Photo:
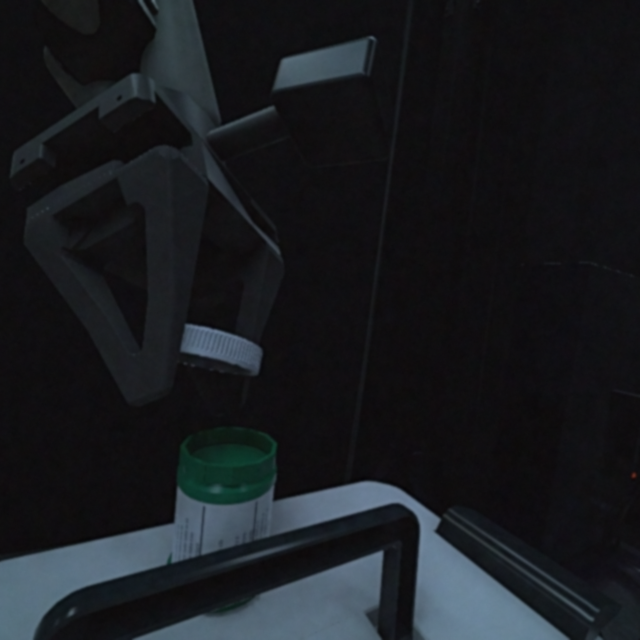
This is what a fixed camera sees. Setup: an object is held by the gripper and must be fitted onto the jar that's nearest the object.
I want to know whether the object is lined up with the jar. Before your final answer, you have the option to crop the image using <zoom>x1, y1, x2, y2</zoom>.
<zoom>10, 270, 310, 570</zoom>
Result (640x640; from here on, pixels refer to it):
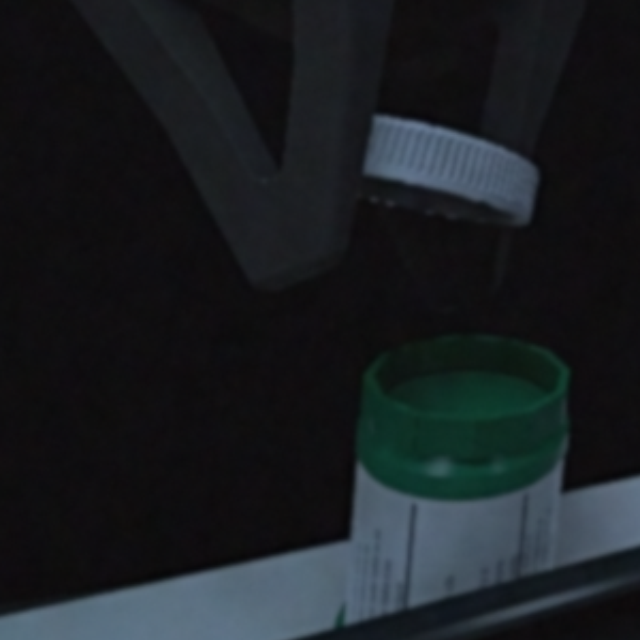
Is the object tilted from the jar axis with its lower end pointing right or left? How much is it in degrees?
10° left
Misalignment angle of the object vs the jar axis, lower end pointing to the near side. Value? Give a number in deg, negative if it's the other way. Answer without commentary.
19
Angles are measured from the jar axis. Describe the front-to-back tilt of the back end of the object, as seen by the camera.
Leaning away from the camera
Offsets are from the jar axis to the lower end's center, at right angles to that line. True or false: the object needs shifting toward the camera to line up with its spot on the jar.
True
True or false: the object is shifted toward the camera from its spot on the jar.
False
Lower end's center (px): [414, 198]
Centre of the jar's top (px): [470, 372]
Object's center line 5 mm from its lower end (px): [422, 170]
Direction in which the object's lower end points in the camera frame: [-0.18, 0.94, -0.29]
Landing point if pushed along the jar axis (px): [400, 360]
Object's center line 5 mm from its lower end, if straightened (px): [417, 170]
